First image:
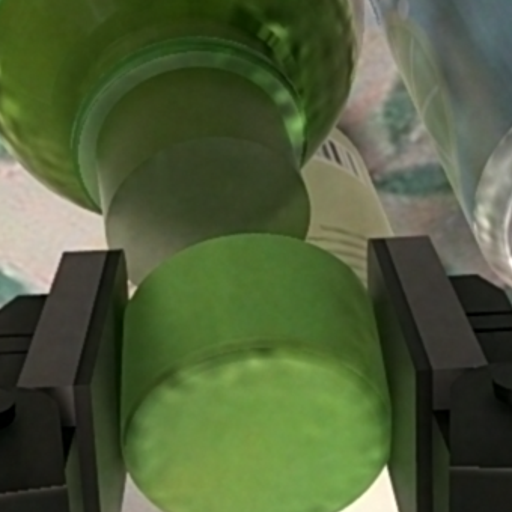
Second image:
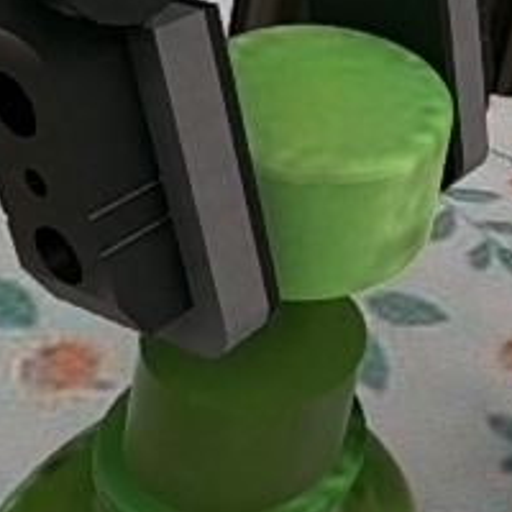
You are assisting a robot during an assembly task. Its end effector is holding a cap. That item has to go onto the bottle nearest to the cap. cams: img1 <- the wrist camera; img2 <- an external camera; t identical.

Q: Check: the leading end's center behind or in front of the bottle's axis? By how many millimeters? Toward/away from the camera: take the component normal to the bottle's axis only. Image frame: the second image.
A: 0 mm
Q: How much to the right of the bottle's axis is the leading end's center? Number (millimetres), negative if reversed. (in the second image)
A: 3
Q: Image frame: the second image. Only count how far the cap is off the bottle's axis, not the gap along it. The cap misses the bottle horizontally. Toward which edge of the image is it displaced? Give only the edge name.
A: right
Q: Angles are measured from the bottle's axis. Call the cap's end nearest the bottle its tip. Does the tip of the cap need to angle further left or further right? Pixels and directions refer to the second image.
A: Further left
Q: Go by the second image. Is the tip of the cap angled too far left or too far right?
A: Too far right
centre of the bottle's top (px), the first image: [209, 224]
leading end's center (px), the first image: [248, 332]
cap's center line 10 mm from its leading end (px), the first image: [254, 395]
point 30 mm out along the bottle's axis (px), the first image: [246, 389]
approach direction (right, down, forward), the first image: [-0.16, -0.53, 0.83]
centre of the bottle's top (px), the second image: [258, 332]
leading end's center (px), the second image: [306, 210]
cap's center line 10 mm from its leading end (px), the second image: [316, 145]
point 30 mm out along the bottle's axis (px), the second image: [298, 134]
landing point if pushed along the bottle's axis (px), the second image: [281, 331]
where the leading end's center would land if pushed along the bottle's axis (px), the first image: [225, 233]
